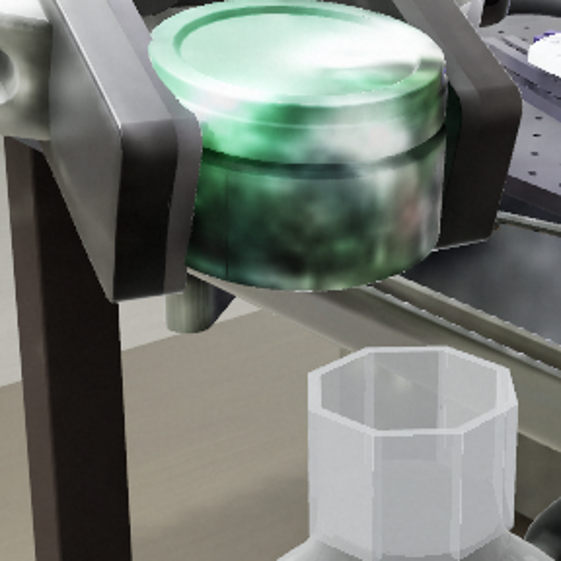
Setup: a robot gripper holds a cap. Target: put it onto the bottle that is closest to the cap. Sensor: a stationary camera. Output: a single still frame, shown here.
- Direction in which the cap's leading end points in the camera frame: [-0.14, 0.88, 0.45]
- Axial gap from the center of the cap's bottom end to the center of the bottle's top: 23 mm
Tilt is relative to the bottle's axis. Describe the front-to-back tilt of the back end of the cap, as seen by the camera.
Leaning toward the camera
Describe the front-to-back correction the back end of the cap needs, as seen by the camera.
Leaning away from the camera
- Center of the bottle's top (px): (411, 388)
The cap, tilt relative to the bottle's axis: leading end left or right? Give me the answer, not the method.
Left
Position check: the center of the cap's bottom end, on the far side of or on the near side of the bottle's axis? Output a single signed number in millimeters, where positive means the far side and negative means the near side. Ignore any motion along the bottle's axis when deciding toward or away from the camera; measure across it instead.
-6
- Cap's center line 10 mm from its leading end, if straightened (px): (293, 132)
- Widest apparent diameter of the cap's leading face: 295 px
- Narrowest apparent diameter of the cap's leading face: 131 px
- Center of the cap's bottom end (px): (294, 222)
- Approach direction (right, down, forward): [-0.07, 0.93, 0.35]
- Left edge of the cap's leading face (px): (143, 215)
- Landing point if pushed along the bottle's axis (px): (297, 414)
